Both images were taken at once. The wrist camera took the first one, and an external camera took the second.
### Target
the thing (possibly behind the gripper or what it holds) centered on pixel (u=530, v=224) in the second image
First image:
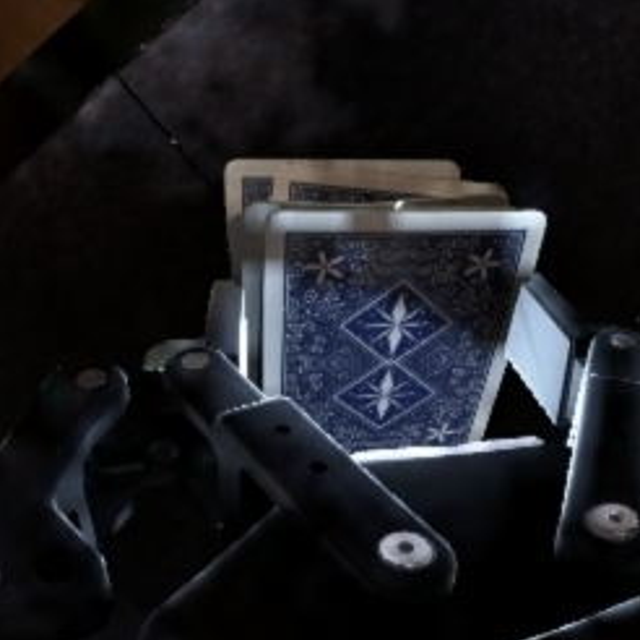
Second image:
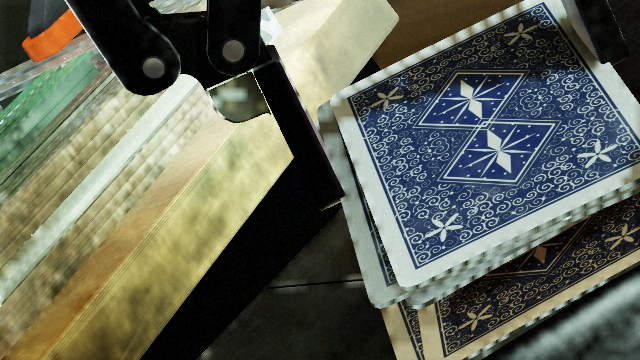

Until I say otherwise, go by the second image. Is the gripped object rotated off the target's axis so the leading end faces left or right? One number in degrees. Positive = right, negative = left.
-5
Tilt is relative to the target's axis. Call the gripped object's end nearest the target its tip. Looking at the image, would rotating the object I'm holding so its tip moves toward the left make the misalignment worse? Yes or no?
Yes
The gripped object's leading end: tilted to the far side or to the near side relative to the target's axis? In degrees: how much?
13 degrees to the far side
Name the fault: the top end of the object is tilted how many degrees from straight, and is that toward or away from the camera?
13 degrees toward the camera
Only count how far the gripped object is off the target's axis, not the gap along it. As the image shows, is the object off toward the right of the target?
No
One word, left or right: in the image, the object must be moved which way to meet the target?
right
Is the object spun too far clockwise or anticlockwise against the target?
anticlockwise
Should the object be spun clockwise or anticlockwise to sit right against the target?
clockwise
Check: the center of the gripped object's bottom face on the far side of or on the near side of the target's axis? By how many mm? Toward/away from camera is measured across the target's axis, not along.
4.3 mm to the far side
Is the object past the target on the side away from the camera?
Yes
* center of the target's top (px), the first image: (372, 323)
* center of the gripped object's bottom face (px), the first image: (371, 348)
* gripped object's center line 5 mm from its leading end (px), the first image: (373, 362)
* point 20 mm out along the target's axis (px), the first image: (376, 359)
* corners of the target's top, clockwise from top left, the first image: (274, 161), (510, 185), (450, 450), (251, 433)
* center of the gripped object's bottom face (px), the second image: (475, 148)
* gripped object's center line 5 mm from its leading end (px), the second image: (467, 132)
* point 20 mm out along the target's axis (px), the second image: (488, 156)
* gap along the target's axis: 21.7 mm
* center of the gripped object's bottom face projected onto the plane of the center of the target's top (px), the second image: (521, 222)
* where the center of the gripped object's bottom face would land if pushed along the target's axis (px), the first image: (368, 310)
